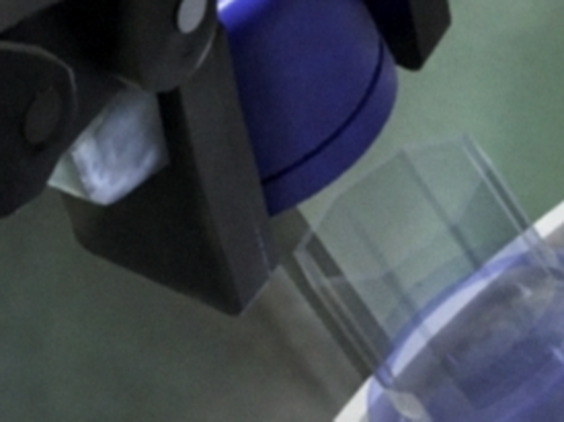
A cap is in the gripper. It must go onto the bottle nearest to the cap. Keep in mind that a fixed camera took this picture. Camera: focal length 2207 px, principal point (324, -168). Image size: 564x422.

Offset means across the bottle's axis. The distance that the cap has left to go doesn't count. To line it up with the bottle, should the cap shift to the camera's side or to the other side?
the other side
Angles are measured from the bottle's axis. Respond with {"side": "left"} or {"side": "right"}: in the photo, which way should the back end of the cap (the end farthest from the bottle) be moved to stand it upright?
{"side": "left"}
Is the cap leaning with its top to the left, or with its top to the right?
Top to the right
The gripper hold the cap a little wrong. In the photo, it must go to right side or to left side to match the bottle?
Right side
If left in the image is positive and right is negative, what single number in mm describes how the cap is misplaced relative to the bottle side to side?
+6.4 mm
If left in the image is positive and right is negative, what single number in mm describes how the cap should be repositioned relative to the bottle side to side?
-6.4 mm
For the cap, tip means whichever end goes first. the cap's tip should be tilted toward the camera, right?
yes
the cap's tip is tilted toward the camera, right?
no
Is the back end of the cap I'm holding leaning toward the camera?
Yes.
